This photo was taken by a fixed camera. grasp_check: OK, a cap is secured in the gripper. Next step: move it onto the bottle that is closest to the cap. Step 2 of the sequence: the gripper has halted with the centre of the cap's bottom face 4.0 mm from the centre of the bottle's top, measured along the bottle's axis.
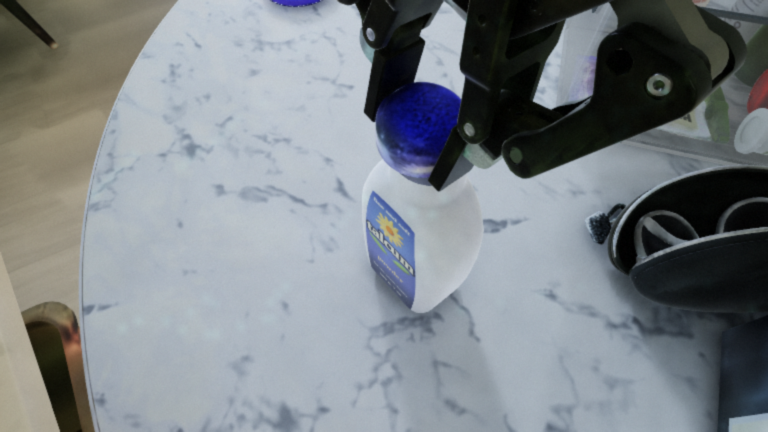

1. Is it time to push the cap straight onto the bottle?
Not yet. Swing the cap's upper end 8.7° away from the camera, pivoting on its lower end. Shift the cap 5 mm right and 4 mm towards the camera. Then push it straight on.
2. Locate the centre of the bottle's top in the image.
x=430, y=152
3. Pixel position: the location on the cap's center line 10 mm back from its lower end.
x=422, y=125
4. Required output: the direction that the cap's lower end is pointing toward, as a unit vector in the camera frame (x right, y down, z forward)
[0.00, 0.36, 0.93]
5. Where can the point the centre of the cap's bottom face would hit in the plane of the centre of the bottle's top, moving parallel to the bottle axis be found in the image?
x=419, y=144
